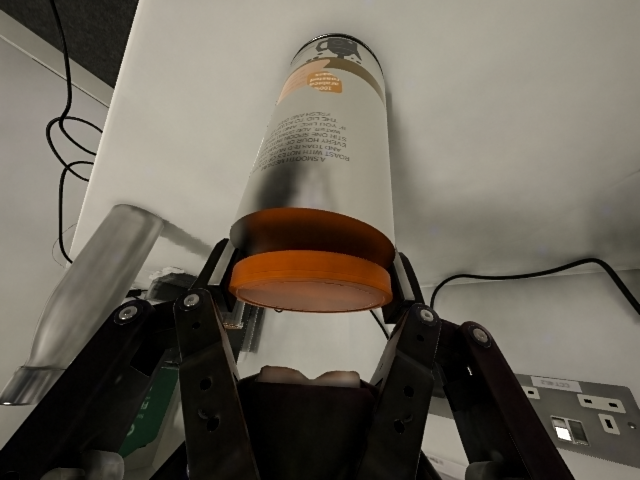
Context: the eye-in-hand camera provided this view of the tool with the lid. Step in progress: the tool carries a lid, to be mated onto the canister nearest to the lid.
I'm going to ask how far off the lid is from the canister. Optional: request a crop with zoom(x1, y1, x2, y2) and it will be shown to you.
zoom(170, 90, 530, 450)
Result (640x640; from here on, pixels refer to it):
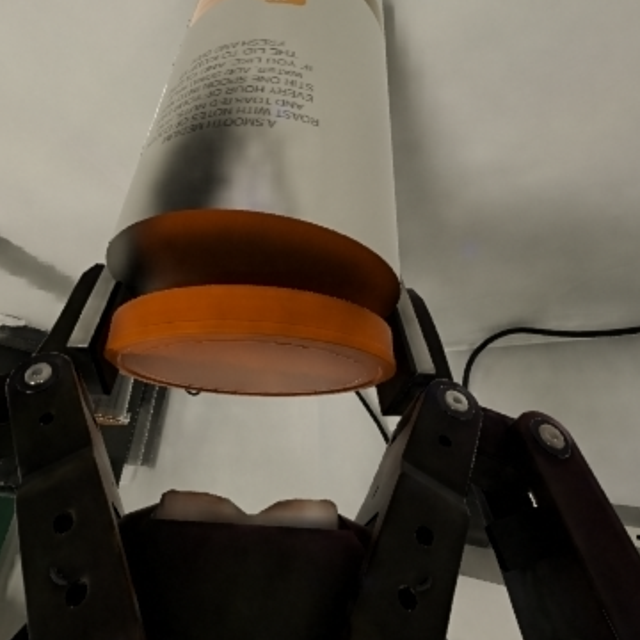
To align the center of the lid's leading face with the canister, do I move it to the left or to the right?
Left
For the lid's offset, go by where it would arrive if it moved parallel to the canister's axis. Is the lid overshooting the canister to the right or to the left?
right
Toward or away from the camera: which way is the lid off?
Away from the camera
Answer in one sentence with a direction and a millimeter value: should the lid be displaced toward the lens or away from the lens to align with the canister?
It should be displaced 16.1 mm toward the lens.
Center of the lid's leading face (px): (252, 340)
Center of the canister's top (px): (252, 295)
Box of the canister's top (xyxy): [106, 209, 401, 339]
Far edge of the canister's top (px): (247, 336)
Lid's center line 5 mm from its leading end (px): (251, 357)
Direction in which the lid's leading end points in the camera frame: [0.04, -0.89, 0.46]
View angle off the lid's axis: 74 deg
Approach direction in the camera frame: [0.11, -0.88, 0.47]
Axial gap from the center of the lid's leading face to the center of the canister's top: 7.0 mm
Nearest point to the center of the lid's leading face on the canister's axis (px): (248, 320)
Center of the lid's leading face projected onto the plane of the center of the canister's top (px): (255, 317)
